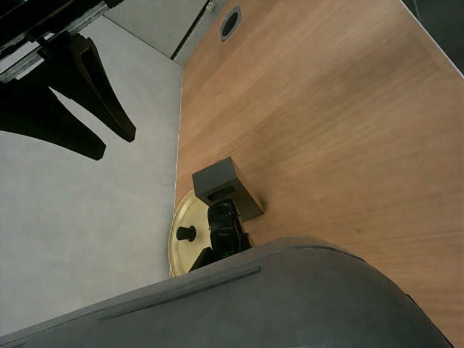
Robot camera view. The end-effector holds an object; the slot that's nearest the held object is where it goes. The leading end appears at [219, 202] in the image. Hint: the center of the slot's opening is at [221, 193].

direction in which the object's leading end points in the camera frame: [-0.25, -0.78, 0.58]
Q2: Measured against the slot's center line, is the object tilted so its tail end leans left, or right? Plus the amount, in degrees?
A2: right, 1°
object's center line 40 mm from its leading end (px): [230, 243]
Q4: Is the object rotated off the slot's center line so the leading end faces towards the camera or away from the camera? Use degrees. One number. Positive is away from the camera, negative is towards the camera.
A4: -1
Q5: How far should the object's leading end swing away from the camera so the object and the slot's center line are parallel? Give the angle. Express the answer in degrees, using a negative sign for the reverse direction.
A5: +1
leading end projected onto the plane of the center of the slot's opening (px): [217, 194]
